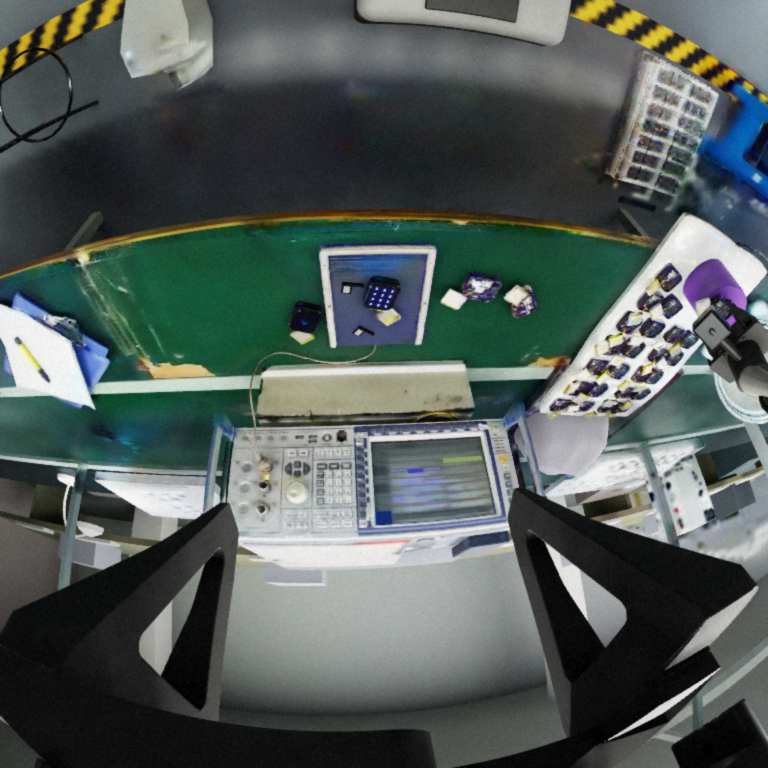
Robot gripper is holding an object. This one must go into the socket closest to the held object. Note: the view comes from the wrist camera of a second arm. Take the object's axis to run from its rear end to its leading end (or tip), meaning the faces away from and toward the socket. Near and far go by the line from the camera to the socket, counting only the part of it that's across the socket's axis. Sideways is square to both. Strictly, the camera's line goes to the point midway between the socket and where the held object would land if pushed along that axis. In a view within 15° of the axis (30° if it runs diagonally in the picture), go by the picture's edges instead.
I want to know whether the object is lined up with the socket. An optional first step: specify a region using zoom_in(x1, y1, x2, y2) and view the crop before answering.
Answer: zoom_in(660, 250, 760, 350)
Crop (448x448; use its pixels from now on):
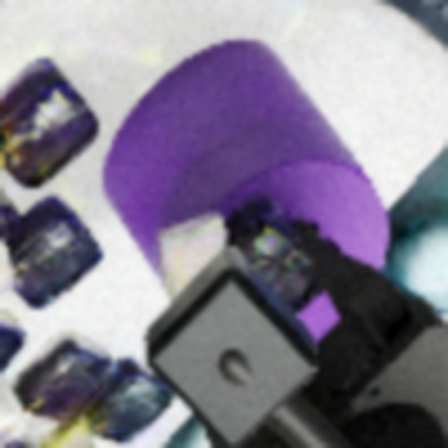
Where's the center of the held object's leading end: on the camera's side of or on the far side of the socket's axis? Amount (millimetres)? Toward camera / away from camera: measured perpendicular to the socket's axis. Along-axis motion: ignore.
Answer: Unclear from this view: probably between 17.0 mm to the camera's side and 7.0 mm to the camera's side. I'd look again from closer, or from another side.
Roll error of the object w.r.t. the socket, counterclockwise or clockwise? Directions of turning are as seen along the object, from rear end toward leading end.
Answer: counterclockwise
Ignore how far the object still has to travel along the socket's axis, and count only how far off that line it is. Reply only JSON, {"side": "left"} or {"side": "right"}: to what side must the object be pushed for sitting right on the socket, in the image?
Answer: {"side": "right"}
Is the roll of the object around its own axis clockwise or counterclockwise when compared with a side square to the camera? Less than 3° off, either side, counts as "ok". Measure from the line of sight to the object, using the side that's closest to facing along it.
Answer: counterclockwise
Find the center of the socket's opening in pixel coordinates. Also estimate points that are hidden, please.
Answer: [284, 266]
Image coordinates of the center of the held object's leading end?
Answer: [258, 253]
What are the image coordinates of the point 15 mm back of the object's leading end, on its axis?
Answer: [274, 280]
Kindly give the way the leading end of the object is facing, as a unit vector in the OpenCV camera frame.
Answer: [0.24, -0.75, 0.62]
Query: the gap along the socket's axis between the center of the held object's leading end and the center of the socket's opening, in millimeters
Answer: 2.1
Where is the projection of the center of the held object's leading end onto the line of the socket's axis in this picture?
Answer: [286, 270]
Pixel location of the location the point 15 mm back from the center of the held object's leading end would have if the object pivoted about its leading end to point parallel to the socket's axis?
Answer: [274, 282]
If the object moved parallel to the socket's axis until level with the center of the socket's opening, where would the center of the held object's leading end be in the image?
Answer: [256, 250]
